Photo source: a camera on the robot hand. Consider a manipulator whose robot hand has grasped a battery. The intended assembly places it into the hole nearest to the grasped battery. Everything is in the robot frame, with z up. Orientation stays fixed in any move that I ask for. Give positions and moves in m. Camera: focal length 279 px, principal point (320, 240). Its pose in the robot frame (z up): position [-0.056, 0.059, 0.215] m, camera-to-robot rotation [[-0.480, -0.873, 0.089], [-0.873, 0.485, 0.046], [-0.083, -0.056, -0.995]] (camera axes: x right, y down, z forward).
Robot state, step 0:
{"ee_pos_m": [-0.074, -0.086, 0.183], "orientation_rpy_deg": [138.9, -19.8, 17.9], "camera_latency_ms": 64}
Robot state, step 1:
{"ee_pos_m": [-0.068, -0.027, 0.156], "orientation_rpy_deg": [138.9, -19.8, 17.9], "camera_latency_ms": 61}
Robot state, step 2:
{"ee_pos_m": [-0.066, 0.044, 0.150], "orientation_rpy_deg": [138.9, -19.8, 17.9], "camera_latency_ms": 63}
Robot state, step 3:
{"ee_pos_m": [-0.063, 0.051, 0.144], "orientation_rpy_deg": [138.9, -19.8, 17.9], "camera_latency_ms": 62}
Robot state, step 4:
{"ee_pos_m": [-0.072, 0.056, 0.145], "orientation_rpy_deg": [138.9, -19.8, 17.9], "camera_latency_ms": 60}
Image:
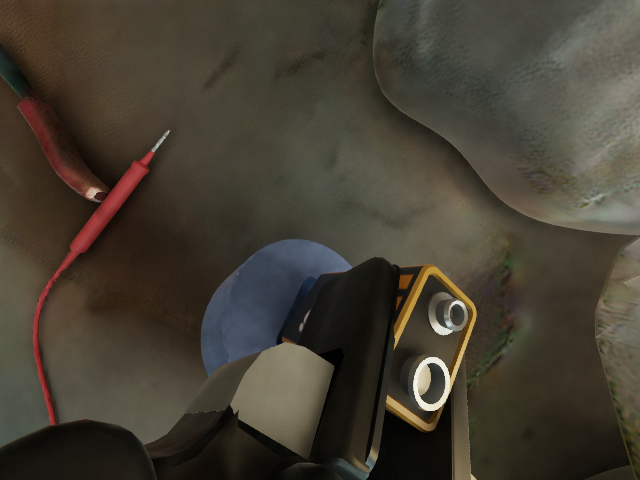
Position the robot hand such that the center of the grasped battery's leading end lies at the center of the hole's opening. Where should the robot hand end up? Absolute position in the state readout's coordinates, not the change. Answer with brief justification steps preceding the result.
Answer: Now at [-0.072, 0.056, 0.145]
Move by [0.000, 0.003, -0.004]
x: -0.072 + 0.000 = -0.072
y: 0.056 + 0.003 = 0.059
z: 0.145 - 0.004 = 0.141
So: [-0.072, 0.059, 0.141]
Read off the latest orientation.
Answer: [138.9, -19.8, 17.9]
